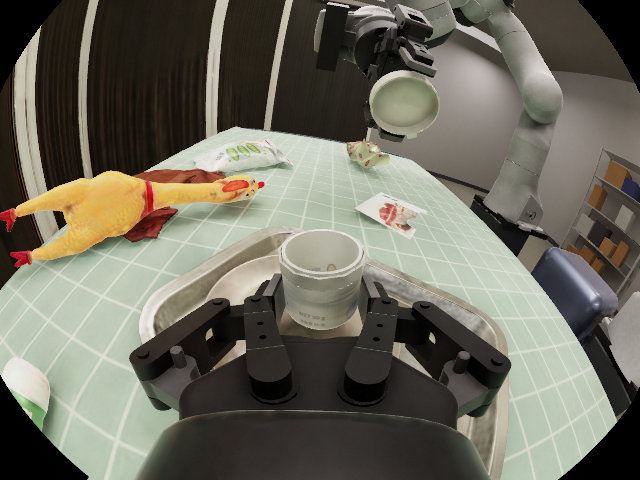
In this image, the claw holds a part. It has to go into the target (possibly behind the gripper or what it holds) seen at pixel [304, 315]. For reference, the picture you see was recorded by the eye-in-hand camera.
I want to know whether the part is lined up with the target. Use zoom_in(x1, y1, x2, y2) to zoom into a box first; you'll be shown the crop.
zoom_in(90, 140, 430, 480)
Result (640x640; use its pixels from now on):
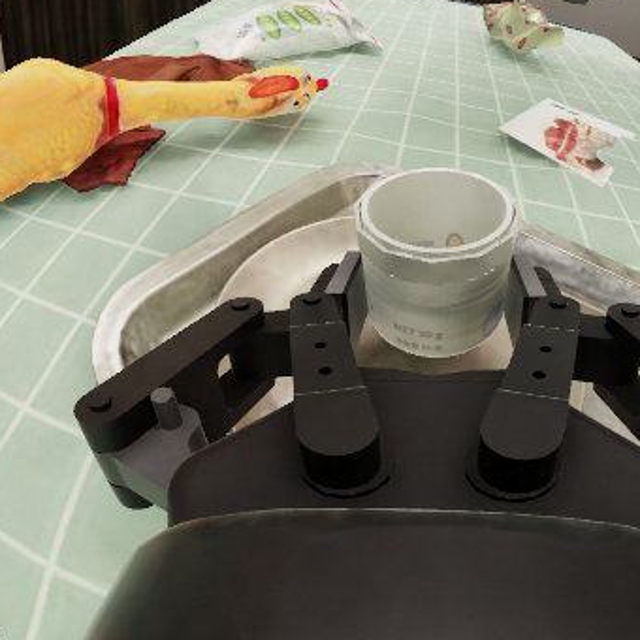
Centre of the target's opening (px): [403, 331]
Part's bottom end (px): [435, 310]
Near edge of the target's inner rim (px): [354, 508]
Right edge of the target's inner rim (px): [581, 367]
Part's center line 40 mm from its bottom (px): [436, 220]
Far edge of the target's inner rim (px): [432, 222]
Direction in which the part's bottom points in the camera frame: [0.00, 0.86, 0.52]
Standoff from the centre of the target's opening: 5.5 mm
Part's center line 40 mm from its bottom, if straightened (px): [459, 224]
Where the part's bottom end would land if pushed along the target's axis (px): [433, 320]

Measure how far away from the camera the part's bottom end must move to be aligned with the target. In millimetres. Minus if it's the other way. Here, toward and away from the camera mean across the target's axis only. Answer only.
-8.4

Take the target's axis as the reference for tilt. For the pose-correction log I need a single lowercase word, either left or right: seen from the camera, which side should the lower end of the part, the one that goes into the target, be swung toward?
left

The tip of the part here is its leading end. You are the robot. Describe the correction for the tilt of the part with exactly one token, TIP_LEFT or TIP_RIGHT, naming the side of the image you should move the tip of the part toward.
TIP_LEFT
